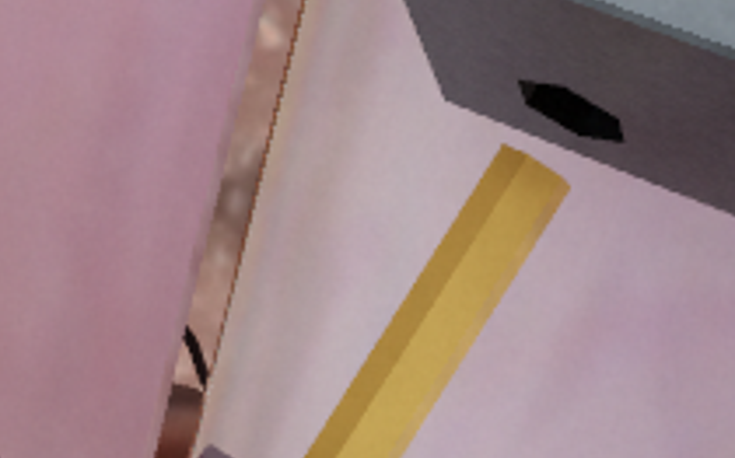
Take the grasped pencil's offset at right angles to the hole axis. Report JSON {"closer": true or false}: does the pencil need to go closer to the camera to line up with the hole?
{"closer": false}

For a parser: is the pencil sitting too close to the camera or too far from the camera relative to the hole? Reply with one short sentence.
It is too close to the camera.

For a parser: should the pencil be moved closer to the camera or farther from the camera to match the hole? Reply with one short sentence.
It should be moved farther from the camera.

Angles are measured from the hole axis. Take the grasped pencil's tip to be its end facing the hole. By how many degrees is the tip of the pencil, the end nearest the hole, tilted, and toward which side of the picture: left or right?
5° to the right

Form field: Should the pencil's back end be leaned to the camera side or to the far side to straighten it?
The back end should be leaned 11° to the camera side.
